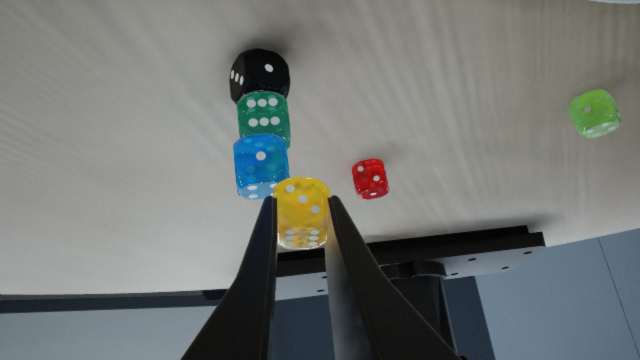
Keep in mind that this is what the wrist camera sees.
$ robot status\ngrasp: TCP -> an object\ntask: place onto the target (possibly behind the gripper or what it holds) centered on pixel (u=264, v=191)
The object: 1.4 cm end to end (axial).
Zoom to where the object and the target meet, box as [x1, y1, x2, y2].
[200, 90, 390, 280]
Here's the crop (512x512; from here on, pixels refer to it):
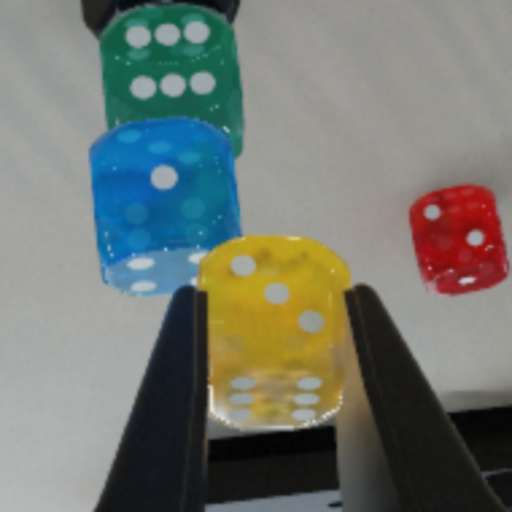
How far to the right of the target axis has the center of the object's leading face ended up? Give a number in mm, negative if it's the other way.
9.4
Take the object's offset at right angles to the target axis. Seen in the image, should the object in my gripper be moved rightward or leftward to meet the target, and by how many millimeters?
Leftward, 9.4 mm
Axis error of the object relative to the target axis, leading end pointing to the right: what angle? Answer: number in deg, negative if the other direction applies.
5.2
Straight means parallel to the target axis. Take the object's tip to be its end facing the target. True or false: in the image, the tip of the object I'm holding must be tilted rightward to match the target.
False
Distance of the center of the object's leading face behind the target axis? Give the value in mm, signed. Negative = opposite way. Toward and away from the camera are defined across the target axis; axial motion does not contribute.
-3.1
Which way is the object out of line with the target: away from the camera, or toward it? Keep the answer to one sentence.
It is out of line toward the camera.
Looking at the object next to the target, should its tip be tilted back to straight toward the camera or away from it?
Its tip should be tilted back toward the camera.
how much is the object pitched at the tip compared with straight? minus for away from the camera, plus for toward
-10.9°
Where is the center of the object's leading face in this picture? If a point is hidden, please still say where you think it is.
(269, 270)
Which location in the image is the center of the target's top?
(172, 272)
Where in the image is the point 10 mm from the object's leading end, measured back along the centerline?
(272, 361)
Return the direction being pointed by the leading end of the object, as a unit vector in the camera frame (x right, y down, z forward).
[-0.05, -0.83, 0.56]
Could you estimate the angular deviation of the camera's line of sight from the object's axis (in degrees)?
56.9°
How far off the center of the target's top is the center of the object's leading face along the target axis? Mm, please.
2.3 mm
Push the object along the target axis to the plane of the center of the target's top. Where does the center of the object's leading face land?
(266, 248)
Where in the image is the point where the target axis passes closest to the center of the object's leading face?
(175, 294)
